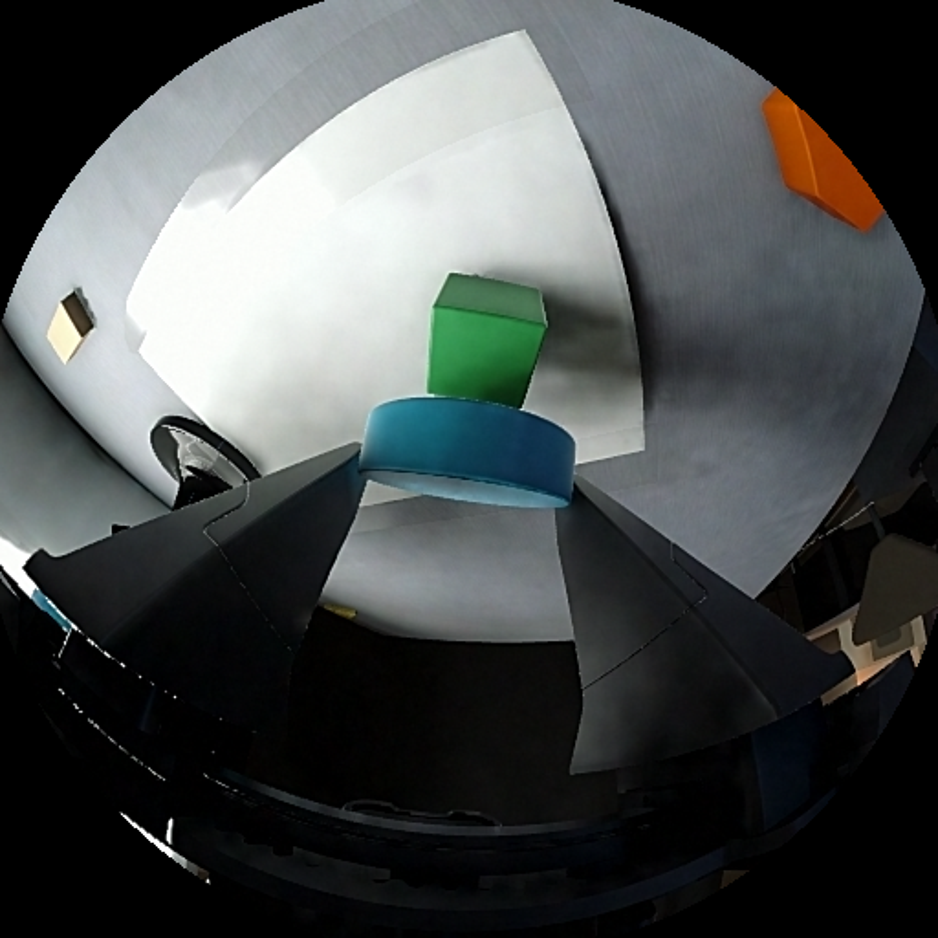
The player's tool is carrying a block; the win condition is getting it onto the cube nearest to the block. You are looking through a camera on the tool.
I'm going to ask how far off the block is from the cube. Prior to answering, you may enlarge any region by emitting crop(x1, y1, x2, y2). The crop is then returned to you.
crop(250, 230, 580, 560)
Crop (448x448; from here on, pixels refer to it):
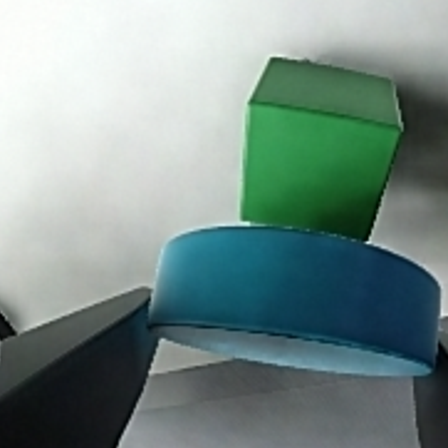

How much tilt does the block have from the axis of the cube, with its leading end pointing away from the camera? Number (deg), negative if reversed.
-29

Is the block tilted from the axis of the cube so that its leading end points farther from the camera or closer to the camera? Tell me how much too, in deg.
29° closer

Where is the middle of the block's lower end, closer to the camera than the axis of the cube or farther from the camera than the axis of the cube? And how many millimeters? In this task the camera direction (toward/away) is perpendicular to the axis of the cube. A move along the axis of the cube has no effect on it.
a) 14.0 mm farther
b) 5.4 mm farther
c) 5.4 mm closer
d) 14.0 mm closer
a

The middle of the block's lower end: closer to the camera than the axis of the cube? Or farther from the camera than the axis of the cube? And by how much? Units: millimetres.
14.0 mm farther
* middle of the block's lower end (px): (300, 278)
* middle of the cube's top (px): (313, 178)
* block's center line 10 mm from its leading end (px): (292, 332)
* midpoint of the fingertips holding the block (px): (298, 324)
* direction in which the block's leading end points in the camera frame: [0.14, -0.98, 0.16]
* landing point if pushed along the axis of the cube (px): (306, 236)
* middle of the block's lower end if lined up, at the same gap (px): (308, 219)
